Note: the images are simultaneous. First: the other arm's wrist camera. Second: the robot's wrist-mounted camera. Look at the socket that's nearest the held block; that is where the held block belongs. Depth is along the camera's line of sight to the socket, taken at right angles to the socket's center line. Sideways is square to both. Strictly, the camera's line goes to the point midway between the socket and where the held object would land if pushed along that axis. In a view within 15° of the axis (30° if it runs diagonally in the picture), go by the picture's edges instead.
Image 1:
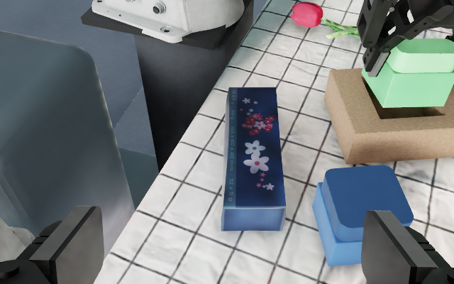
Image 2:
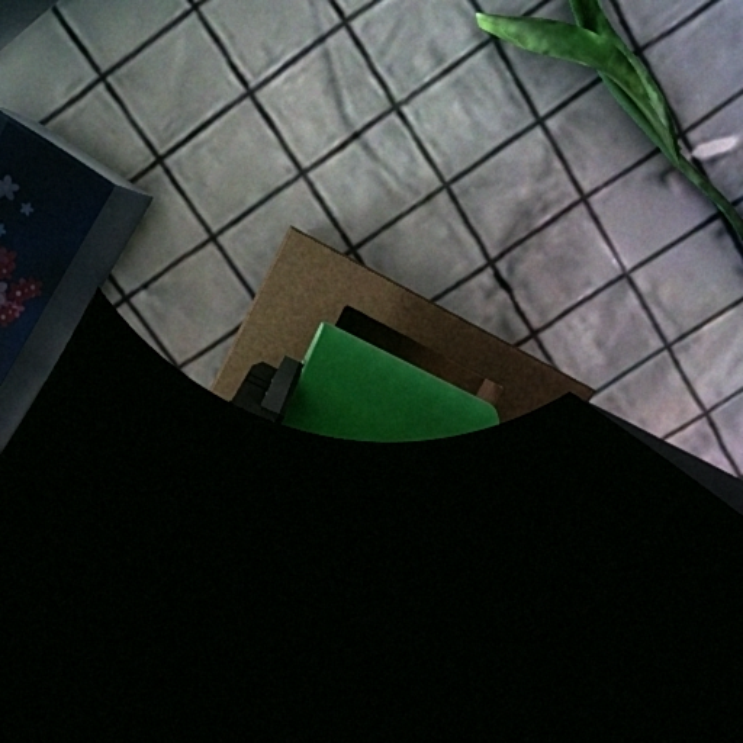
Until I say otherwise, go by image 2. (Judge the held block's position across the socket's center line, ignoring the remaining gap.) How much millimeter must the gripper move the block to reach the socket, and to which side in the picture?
7.9 mm to the right
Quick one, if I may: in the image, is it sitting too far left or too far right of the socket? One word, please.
left
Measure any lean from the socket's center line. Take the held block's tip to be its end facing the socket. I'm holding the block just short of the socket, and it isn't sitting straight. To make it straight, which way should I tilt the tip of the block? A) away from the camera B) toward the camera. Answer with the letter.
B
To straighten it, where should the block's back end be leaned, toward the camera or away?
It should be leaned away from the camera.
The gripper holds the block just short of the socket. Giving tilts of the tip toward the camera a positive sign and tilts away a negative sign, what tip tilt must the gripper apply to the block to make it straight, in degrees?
+4°
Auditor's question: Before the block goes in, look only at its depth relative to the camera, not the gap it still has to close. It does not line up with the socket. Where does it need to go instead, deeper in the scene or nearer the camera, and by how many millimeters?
Nearer the camera, 1.0 mm
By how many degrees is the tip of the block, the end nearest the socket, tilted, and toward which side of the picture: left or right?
6° to the left
